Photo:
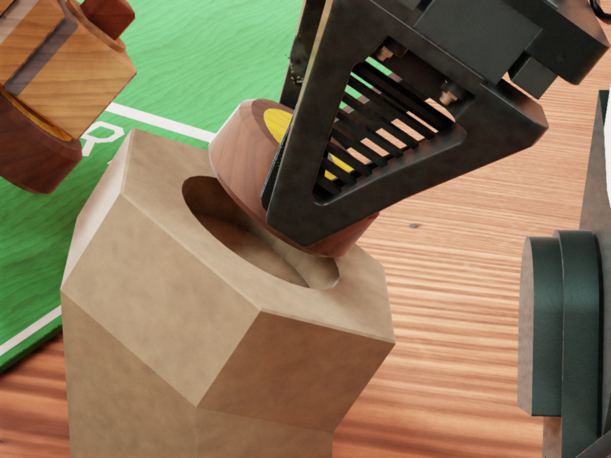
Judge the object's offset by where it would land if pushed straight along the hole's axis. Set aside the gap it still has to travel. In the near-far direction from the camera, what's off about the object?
It's too far from the camera.
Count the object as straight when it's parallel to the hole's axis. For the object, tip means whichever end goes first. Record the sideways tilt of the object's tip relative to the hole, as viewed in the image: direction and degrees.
Left, 6°
